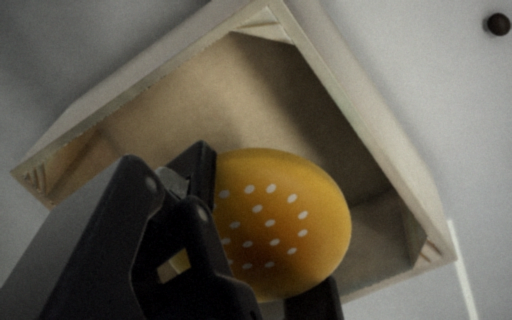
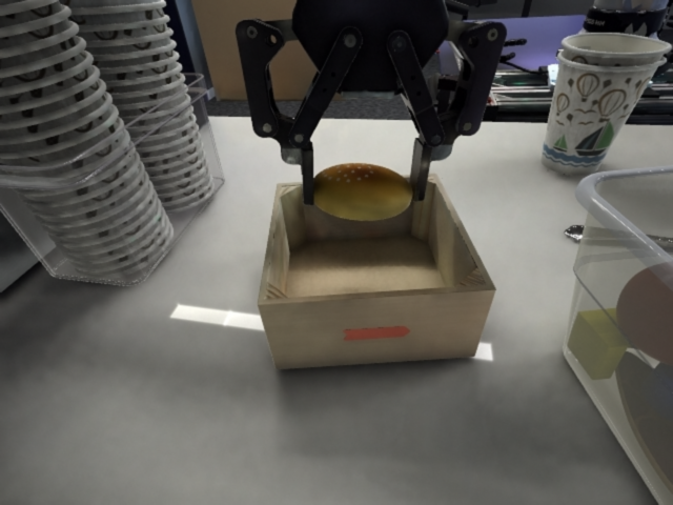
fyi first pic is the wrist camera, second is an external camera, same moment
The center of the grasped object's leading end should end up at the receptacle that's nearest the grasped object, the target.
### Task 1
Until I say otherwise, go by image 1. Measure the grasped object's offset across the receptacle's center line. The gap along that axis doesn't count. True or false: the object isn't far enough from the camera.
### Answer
True

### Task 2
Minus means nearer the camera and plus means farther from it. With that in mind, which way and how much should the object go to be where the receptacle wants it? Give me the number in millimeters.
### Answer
+12 mm

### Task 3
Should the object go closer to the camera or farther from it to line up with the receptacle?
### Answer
Farther

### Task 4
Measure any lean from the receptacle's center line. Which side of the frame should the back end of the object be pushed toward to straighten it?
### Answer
Left

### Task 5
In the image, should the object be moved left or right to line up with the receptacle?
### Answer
Left

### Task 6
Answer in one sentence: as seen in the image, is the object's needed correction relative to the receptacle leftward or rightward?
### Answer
Its needed correction is leftward.

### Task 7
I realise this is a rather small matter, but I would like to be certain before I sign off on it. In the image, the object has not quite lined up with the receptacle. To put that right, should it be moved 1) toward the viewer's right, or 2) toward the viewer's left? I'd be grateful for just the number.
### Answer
2
